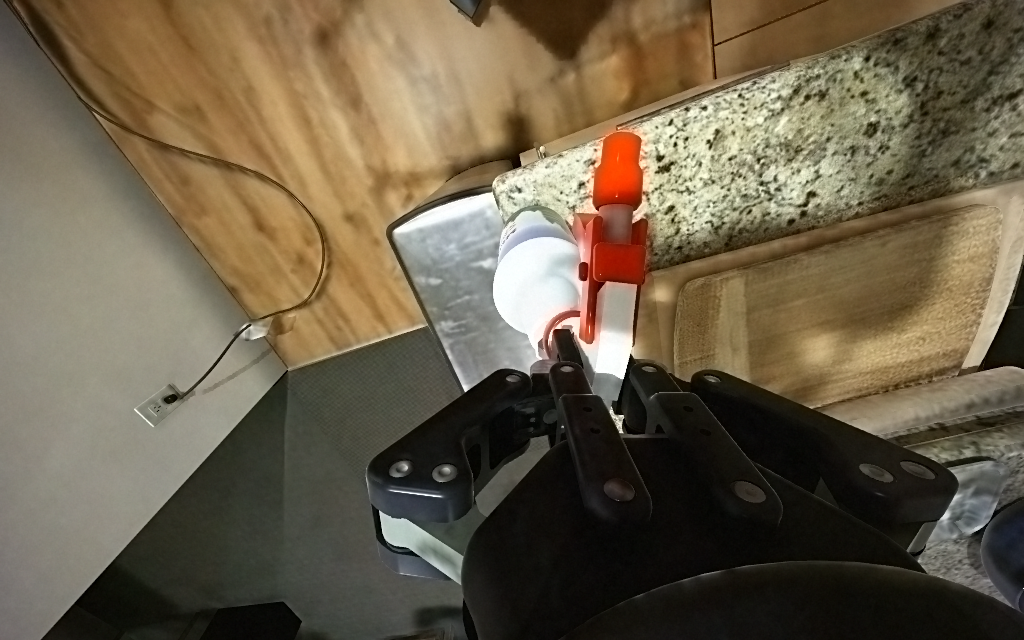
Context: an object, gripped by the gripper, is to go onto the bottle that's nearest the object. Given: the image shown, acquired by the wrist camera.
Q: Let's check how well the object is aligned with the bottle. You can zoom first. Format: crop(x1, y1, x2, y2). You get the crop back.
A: crop(420, 180, 760, 520)
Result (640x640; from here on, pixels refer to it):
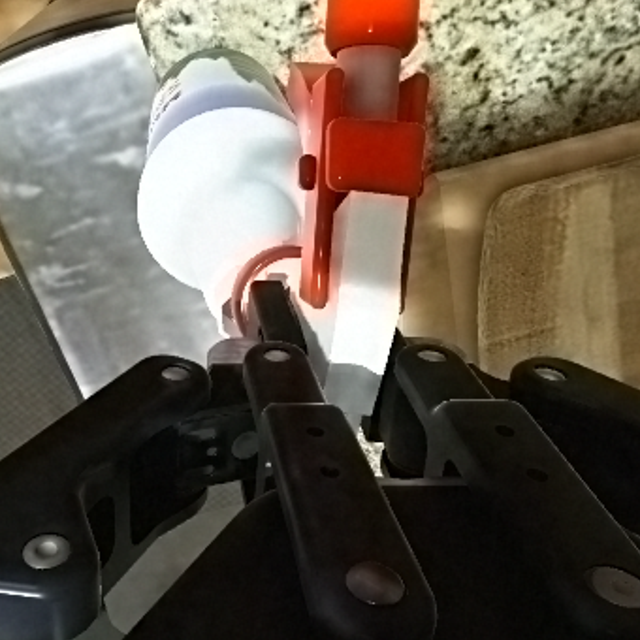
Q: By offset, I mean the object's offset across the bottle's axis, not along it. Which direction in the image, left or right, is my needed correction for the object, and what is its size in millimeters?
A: Left, 10 mm
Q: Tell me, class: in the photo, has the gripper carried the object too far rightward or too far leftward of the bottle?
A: It has carried it too far rightward.
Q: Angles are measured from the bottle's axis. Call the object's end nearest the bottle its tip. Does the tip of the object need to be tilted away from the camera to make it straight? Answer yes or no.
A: no
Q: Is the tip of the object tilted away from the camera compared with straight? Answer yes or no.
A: yes
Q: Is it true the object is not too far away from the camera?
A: Yes
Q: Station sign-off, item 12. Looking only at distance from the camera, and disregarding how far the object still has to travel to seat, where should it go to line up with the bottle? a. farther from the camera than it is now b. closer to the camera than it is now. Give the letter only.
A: a
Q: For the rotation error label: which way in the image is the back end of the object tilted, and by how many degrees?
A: Right, 6°
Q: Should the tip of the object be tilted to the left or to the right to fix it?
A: The tip should be tilted to the right.
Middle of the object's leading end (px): (286, 300)
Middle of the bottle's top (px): (257, 315)
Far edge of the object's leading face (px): (301, 353)
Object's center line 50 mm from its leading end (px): (321, 326)
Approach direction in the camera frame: [0.00, -0.46, 0.89]
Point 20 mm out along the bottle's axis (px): (265, 351)
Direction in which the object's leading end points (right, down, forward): [0.01, -0.06, 1.00]
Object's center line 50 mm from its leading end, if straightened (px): (317, 410)
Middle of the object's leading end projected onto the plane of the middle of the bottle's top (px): (280, 280)
